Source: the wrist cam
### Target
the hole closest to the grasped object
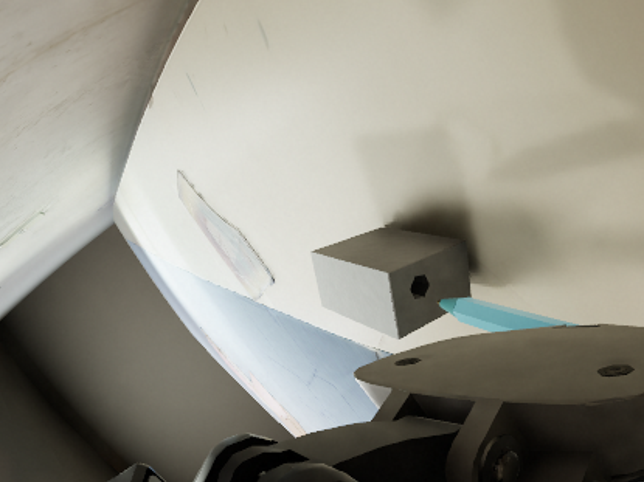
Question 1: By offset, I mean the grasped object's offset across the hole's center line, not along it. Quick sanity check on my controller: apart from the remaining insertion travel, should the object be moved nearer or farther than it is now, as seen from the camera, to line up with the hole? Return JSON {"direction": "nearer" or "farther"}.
{"direction": "farther"}
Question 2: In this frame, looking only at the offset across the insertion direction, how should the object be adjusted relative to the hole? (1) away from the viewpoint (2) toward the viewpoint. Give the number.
1
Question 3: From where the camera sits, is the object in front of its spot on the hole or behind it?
in front
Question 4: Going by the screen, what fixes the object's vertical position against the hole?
Bring it higher
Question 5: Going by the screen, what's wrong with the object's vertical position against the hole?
It's low
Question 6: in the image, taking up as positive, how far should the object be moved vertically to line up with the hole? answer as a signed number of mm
+3.1 mm
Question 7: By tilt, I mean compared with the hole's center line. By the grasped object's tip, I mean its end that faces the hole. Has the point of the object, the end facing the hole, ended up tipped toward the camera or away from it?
Away from it
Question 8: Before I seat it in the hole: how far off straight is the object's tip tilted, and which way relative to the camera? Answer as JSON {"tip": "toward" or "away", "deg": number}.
{"tip": "away", "deg": 12}
